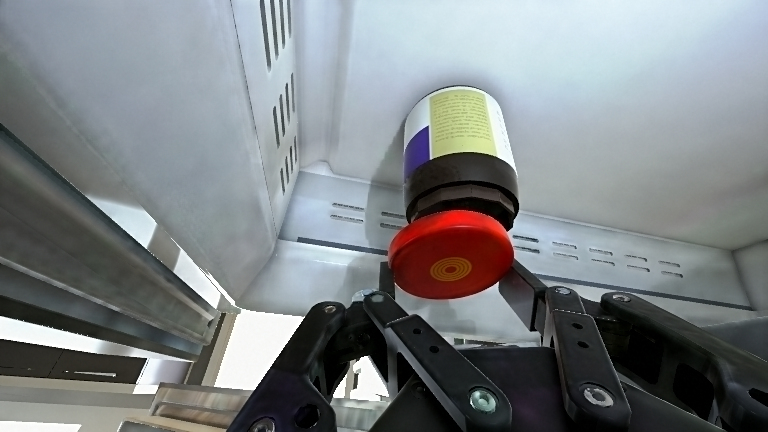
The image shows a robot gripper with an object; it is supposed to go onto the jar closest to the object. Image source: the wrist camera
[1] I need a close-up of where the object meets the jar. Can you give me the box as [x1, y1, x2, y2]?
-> [360, 140, 570, 350]
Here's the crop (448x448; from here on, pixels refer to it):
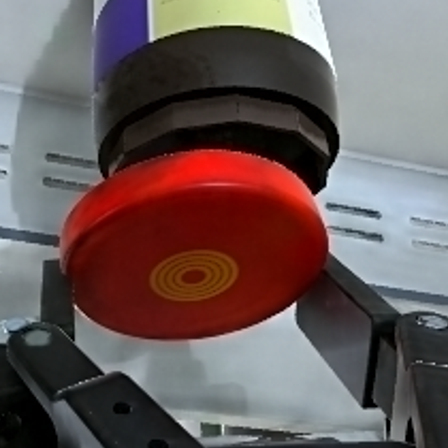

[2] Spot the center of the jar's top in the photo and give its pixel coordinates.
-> (215, 184)

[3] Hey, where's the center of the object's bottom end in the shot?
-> (185, 240)

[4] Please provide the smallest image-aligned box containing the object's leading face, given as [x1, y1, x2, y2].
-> [59, 148, 316, 309]

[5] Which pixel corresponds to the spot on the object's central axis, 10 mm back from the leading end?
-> (192, 273)

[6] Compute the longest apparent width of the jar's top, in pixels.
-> 220 px

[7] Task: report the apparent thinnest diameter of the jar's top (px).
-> 107 px

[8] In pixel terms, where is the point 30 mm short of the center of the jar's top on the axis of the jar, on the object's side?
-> (225, 291)

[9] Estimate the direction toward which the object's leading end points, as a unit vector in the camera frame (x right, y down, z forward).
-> [-0.02, -0.70, 0.72]

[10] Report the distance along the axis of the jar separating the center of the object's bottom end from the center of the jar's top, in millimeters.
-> 17 mm

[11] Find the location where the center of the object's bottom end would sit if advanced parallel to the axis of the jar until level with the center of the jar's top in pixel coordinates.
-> (182, 181)

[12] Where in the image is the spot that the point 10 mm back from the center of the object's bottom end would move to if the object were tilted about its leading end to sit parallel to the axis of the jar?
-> (187, 277)

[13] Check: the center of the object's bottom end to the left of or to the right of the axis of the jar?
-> left

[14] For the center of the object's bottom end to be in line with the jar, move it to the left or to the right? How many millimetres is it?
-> right, 9 mm

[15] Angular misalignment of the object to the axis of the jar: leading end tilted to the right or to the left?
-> left

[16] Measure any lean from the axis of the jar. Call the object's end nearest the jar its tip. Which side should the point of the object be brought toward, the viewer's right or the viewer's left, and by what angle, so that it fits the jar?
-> The viewer's right, 8°

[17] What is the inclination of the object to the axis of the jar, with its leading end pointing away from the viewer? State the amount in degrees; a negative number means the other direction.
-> 12

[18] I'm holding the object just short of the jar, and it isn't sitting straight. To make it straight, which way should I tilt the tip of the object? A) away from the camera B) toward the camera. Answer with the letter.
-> B
